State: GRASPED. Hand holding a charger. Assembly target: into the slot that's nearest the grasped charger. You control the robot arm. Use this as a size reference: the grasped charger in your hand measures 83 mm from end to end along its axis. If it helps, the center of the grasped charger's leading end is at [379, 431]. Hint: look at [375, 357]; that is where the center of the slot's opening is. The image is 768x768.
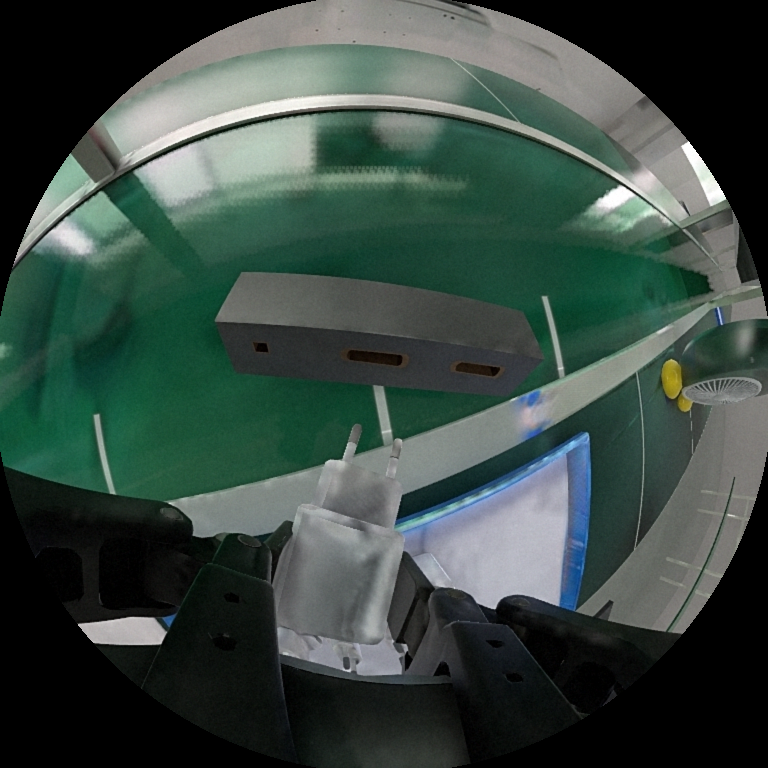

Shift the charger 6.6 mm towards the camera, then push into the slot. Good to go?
No. Tilt the charger's back end 15.0° right and 2.3° away from the camera, pivoting on its leading end. Then make that move, and slide it straight in.

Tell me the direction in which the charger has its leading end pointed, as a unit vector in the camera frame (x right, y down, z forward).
[0.24, -0.79, 0.56]

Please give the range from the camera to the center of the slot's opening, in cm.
12.7 cm

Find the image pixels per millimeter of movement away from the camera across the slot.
1.3

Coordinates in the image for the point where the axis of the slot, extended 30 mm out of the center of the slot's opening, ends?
[375, 414]

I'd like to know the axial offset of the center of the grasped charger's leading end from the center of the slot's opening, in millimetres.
34.8 mm

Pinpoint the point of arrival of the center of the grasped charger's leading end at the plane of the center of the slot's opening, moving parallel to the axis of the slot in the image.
[378, 365]
